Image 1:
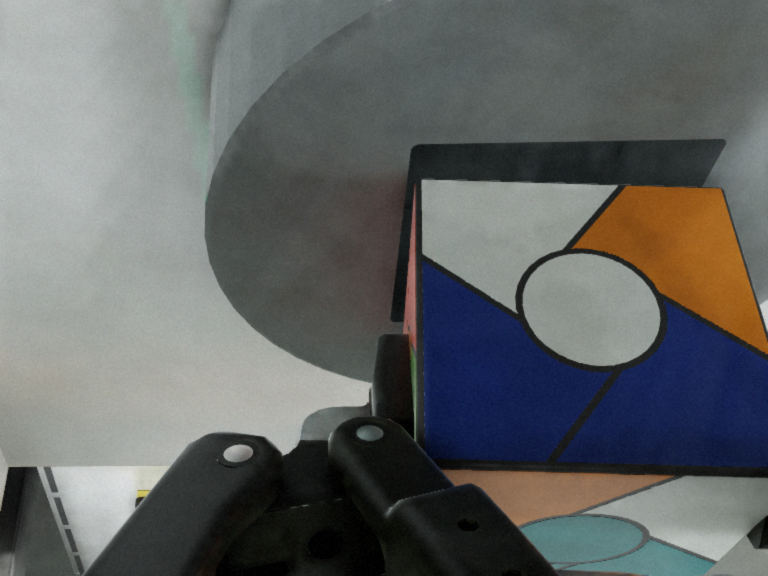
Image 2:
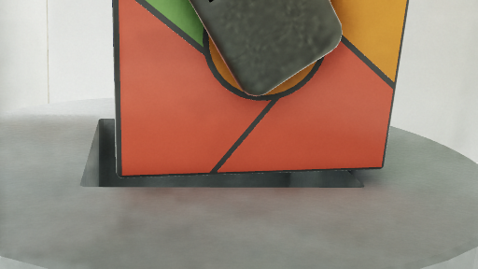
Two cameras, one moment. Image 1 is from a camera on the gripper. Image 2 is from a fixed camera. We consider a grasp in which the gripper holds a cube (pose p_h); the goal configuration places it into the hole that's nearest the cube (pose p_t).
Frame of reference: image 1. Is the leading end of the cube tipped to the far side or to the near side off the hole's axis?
far side
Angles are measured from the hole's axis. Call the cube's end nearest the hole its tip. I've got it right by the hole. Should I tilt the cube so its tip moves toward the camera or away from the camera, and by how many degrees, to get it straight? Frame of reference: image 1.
Tip toward the camera, 3°
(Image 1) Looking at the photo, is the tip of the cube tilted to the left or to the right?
To the right.
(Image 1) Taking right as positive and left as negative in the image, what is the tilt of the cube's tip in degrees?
5°
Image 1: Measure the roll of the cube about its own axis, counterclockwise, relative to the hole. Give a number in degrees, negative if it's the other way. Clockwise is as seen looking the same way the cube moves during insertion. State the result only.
2
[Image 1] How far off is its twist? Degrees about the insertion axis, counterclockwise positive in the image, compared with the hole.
+2
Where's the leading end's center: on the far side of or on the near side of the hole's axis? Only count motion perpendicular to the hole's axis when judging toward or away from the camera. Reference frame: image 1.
far side
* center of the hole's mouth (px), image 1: (538, 241)
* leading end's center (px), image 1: (543, 274)
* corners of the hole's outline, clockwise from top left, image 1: (411, 144), (728, 138), (631, 313), (389, 322)
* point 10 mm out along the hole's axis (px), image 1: (547, 280)
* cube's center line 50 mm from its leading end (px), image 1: (570, 500)
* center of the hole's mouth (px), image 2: (211, 147)
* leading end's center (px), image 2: (232, 128)
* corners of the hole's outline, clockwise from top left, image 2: (99, 118), (294, 122), (366, 187), (79, 187)
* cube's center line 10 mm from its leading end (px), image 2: (234, 90)
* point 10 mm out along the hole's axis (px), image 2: (213, 108)
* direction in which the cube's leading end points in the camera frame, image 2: [-0.05, 0.94, 0.35]
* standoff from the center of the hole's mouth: 4.9 mm
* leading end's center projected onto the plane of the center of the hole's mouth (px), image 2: (230, 146)
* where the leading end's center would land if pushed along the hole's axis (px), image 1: (538, 256)
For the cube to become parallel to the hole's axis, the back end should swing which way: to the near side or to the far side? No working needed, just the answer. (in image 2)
far side
